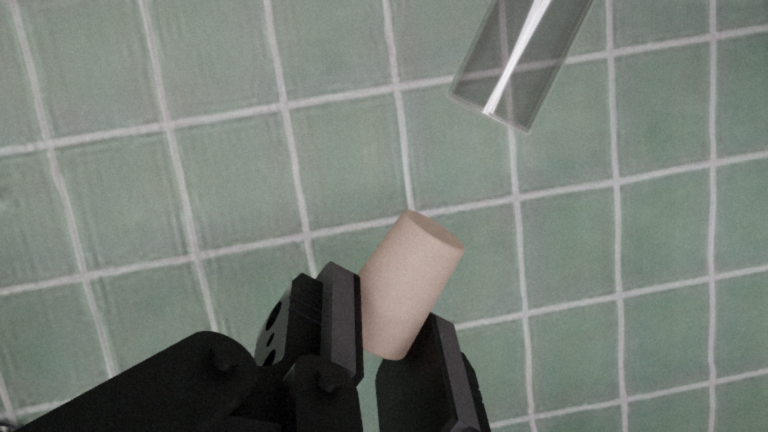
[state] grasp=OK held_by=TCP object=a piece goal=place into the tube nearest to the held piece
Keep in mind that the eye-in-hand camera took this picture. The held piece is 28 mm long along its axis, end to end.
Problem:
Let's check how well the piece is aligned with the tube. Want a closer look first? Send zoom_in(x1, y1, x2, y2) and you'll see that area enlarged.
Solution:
zoom_in(270, 22, 680, 432)
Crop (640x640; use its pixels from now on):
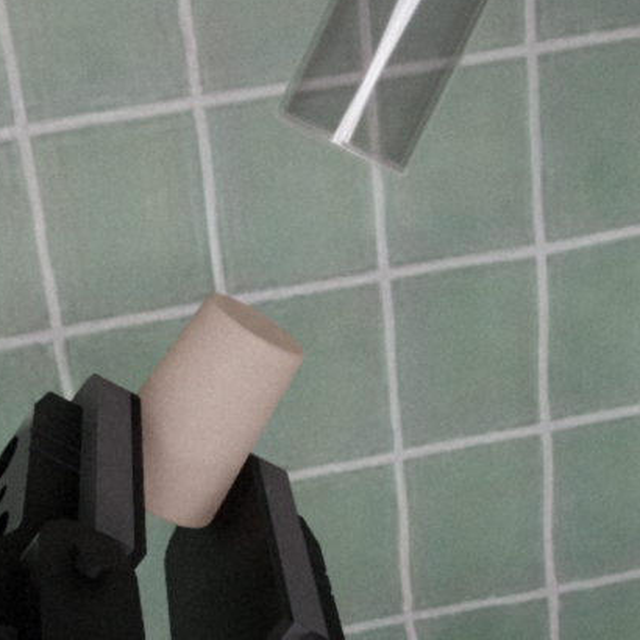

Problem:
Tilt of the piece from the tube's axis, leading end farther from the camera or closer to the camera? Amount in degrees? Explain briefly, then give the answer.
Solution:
Leading end at [258, 322]
20 mm back along its center line: [180, 442]
If it were straight, that would be at [196, 451]
The difference has a component of 0.3 px farther from the camera
At about 2.18 px/mm, that's 0.3 / 2.18 = 0.1 mm
Its tail end leans asin(0.1 / 20) = 0° that way
So: 0°
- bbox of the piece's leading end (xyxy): [208, 290, 306, 356]
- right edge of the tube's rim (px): [396, 174]
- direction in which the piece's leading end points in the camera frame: [0.52, -0.83, -0.21]
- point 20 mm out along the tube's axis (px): [273, 279]
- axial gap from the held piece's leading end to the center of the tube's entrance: 25.5 mm
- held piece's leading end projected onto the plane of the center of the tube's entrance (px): [341, 149]
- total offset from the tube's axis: 4.5 mm
